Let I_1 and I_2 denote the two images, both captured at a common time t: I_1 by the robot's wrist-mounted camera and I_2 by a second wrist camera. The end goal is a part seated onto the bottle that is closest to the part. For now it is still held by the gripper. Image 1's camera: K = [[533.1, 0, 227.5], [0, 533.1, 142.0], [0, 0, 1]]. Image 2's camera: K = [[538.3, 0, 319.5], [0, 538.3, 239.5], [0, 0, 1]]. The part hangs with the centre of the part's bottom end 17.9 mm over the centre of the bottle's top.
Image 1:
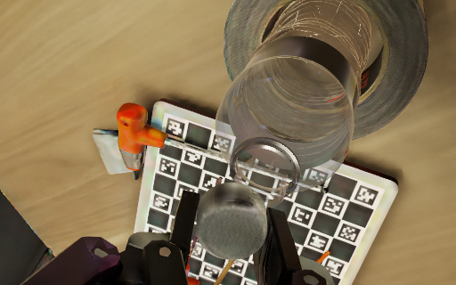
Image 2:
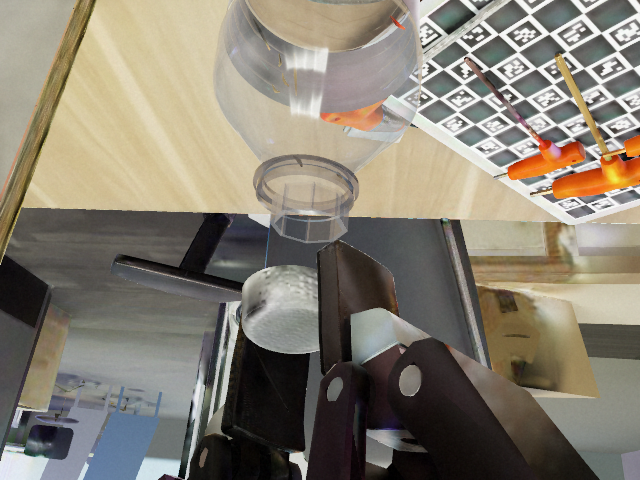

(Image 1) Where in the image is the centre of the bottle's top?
[258, 189]
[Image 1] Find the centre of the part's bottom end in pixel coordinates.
[231, 212]
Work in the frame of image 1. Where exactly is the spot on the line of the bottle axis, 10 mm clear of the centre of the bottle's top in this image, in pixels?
[252, 204]
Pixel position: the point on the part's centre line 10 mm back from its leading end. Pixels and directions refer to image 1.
[231, 229]
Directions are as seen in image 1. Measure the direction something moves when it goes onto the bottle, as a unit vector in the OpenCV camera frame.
[0.27, -0.47, 0.84]
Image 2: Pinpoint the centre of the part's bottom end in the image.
[291, 294]
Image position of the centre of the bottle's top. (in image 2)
[308, 226]
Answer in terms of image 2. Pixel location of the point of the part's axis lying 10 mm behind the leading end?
[291, 326]
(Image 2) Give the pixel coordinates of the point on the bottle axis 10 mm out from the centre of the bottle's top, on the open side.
[305, 260]
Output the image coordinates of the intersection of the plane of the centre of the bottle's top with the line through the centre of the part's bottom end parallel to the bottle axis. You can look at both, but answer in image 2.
[298, 234]
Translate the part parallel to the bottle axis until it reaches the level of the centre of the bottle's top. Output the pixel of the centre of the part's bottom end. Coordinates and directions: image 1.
[243, 186]
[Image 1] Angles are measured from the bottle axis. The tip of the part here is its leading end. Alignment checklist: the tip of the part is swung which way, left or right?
left
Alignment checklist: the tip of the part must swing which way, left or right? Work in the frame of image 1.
right
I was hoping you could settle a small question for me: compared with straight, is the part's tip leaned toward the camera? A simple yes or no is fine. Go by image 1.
No
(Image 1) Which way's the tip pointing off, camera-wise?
Away from the camera.
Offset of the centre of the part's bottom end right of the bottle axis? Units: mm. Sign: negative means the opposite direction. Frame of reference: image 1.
-5.9
